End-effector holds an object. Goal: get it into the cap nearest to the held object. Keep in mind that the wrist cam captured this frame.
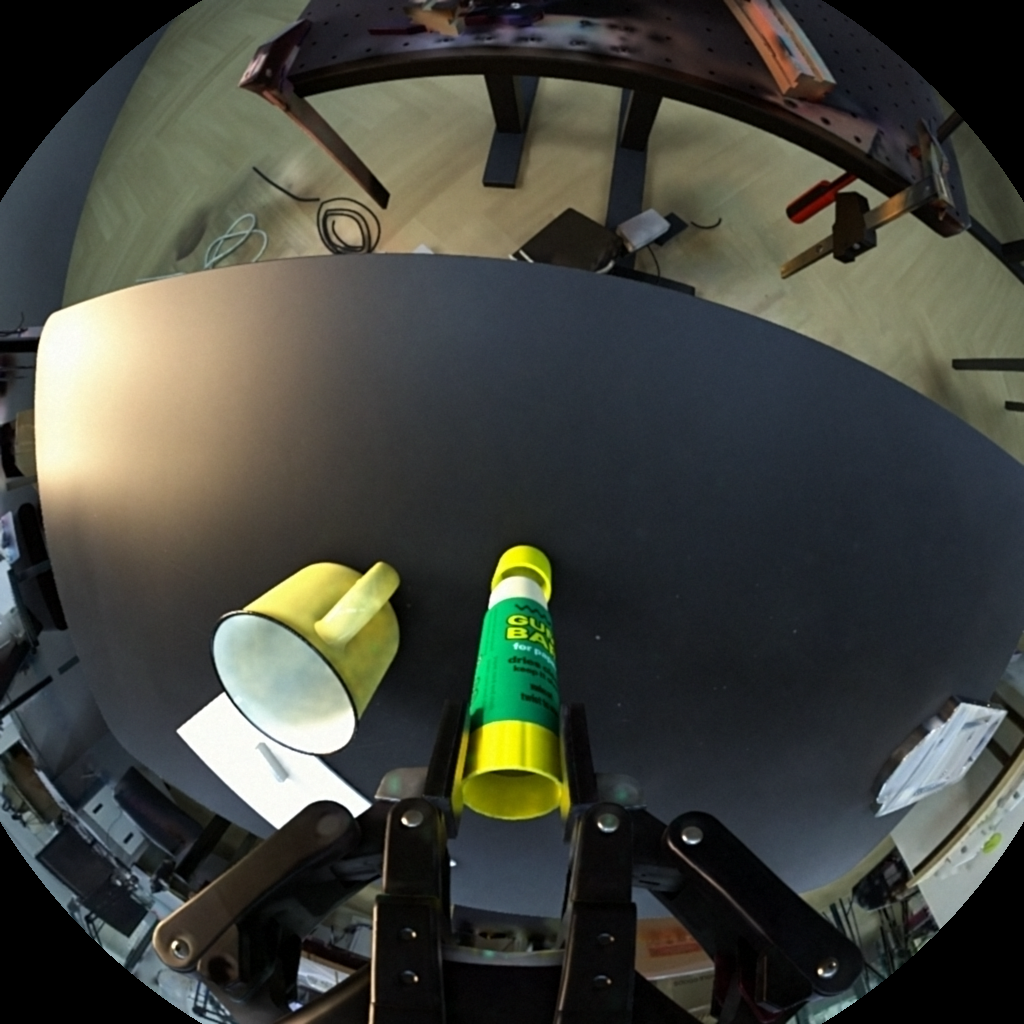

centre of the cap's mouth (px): [520, 590]
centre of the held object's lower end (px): [518, 598]
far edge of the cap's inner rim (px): [516, 613]
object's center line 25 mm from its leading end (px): [517, 627]
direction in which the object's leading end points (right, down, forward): [0.03, -0.32, 0.95]
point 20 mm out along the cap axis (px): [517, 608]
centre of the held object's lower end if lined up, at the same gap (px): [518, 601]
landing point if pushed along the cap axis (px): [520, 587]
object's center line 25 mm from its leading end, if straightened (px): [513, 623]

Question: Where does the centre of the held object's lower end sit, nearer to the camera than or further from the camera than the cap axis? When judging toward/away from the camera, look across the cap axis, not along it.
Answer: nearer

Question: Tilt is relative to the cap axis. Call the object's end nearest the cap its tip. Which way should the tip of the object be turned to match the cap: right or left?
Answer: Right

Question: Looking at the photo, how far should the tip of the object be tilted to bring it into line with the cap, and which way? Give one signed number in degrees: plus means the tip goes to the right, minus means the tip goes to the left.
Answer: 4.4°

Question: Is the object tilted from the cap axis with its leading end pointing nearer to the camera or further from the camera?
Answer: nearer

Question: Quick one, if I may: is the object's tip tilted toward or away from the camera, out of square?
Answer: Toward
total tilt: 5.8°
